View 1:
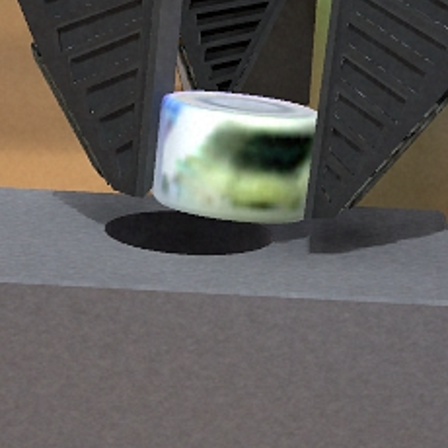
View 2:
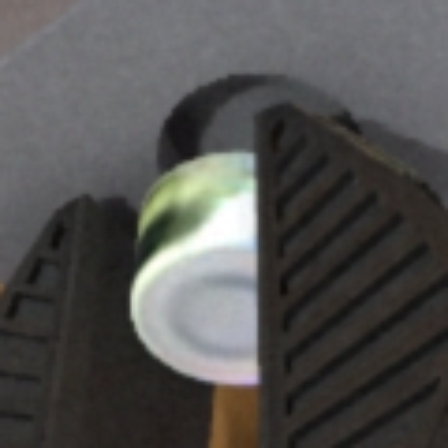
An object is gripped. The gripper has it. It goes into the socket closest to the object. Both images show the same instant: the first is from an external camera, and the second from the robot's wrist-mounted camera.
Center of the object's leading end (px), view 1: (230, 208)
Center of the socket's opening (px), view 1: (189, 232)
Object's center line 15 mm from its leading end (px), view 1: (243, 103)
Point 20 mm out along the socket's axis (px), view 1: (197, 93)
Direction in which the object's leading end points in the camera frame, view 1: [-0.12, 0.98, 0.13]
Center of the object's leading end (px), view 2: (241, 219)
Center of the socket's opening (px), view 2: (261, 160)
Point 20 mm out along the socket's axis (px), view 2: (255, 276)
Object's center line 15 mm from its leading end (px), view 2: (236, 320)
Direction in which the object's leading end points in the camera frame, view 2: [0.07, -0.59, 0.80]
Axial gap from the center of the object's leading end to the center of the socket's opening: 2.9 mm
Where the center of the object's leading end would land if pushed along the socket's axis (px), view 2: (242, 203)
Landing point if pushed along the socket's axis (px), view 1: (229, 228)

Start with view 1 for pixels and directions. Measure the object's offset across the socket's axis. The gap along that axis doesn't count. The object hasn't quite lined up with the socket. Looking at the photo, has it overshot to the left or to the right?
It has overshot to the right.

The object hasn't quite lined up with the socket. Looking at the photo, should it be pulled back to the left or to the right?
It should be pulled back to the left.

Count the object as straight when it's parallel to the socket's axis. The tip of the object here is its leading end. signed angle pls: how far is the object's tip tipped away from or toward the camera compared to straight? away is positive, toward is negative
-5°

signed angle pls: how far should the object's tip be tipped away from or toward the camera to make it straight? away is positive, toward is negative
+5°

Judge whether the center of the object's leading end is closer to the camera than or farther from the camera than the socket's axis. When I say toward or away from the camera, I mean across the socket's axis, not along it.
Farther

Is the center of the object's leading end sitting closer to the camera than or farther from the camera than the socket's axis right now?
Farther

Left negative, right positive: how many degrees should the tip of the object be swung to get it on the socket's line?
4°

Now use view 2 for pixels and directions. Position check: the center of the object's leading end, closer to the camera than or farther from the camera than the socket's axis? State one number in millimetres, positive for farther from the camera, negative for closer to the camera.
6.4
